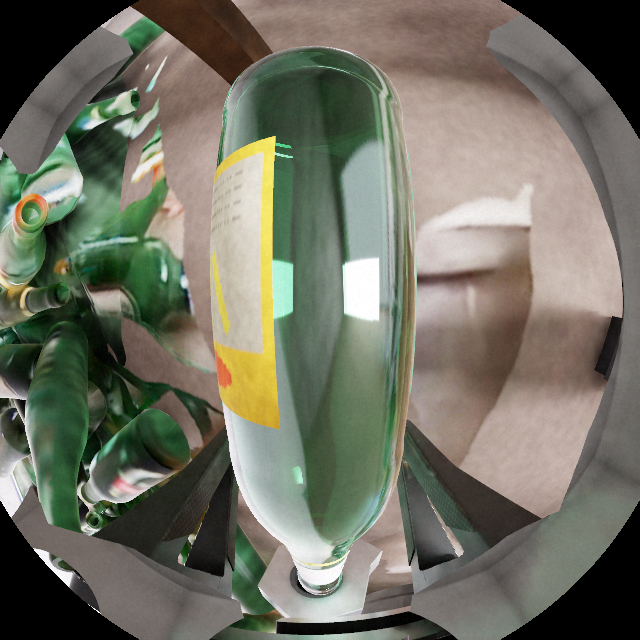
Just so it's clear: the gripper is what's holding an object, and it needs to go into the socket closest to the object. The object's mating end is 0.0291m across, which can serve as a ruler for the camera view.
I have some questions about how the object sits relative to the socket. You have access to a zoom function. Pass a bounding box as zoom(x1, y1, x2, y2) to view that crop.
zoom(260, 500, 370, 610)
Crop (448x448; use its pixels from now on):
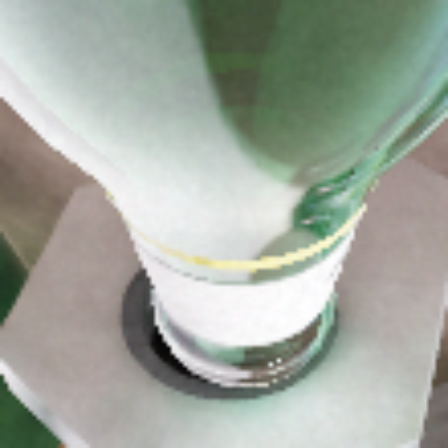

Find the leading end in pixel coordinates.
(245, 329)

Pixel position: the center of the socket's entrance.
(229, 314)

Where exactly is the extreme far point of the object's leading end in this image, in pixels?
(242, 271)

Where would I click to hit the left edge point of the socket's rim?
(140, 314)

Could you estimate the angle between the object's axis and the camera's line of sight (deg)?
23 deg

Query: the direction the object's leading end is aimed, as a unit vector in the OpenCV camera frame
[0.01, 0.99, 0.13]

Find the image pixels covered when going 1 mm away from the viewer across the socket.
4.4

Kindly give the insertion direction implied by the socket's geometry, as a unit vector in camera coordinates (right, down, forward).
[0.01, 0.99, 0.12]

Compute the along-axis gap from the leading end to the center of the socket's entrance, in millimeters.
0.7 mm

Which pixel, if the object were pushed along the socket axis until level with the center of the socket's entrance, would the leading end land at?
(245, 330)

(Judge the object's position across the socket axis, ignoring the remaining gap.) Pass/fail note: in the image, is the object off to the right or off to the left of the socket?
Off to the right

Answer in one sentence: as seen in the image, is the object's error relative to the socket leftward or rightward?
Its error is rightward.

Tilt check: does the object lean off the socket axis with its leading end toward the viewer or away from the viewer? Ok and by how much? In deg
0 deg

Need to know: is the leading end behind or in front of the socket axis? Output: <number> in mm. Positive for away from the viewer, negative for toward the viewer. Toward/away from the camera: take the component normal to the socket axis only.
-3.7

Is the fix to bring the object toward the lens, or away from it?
Away from the lens, 3.7 mm.
